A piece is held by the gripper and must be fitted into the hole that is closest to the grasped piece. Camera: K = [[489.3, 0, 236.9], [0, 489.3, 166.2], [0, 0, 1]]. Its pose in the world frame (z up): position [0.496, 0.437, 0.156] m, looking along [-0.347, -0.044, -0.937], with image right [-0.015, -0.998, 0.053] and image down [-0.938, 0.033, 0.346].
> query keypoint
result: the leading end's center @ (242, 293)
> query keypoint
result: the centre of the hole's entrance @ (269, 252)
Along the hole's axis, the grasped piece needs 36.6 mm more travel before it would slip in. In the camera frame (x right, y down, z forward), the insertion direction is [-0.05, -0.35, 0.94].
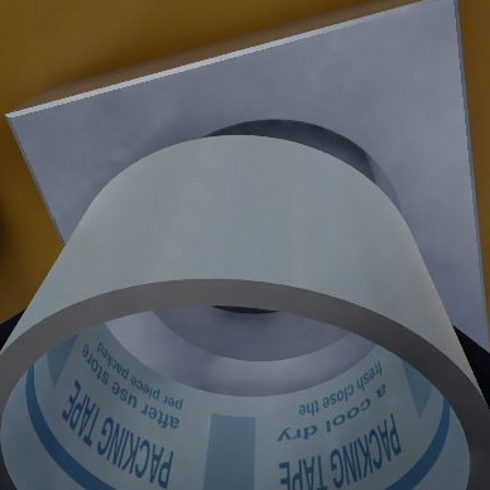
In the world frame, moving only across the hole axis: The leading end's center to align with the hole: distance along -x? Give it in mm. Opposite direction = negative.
10.2

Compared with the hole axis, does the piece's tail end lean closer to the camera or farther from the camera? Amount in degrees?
farther, 6°

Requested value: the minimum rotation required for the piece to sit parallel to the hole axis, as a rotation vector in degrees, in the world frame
[6, 7, 0]

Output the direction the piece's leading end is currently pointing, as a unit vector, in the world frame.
[0.12, -0.11, -0.99]

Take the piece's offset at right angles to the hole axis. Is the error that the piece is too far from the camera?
No

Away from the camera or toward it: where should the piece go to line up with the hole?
Away from it
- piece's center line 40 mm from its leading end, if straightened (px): (257, 431)
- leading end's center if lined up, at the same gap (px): (285, 325)

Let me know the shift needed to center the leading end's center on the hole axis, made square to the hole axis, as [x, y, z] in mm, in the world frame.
[-10.2, -10.8, 0.0]
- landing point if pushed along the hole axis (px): (235, 225)
